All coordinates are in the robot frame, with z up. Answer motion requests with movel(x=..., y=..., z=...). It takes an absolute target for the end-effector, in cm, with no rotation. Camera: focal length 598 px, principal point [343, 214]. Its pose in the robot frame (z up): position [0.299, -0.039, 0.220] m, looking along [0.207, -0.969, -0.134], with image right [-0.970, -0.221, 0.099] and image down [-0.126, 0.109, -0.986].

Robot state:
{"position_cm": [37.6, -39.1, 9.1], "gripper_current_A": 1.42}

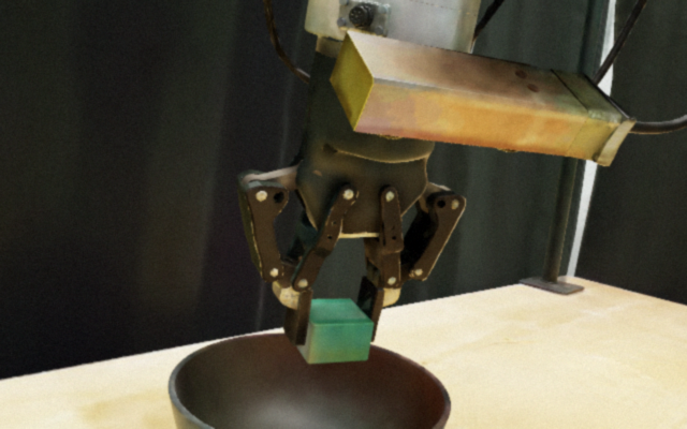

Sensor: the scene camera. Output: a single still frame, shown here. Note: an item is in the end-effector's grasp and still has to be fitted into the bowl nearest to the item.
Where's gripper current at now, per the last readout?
1.42 A
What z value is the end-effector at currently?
9.1
